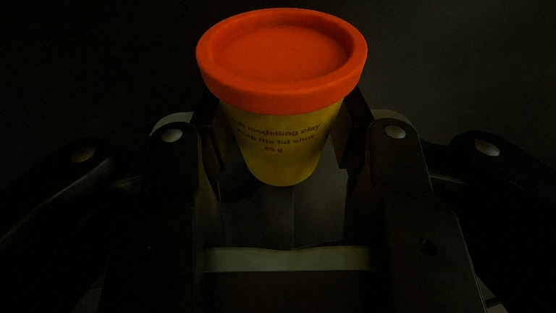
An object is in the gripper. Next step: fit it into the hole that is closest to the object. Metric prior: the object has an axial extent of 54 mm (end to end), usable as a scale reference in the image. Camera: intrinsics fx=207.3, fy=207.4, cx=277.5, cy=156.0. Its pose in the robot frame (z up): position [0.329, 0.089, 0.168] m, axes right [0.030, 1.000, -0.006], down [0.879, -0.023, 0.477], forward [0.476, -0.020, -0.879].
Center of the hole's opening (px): (231, 162)
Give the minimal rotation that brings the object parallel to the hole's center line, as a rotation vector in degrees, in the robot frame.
[0, 9, 1]
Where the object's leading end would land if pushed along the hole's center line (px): (281, 161)
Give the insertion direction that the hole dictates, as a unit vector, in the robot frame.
[0.83, 0.00, -0.55]
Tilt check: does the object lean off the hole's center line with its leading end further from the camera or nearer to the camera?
Nearer
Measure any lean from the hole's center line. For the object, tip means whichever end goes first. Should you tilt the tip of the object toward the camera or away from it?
away
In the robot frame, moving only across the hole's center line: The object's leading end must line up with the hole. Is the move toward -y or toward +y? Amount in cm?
-y, 2.74 cm
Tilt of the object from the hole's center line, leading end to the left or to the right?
Left
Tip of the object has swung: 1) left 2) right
1
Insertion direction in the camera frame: [0.03, 0.47, 0.88]
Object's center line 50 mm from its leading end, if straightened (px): (279, 69)
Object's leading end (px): (281, 153)
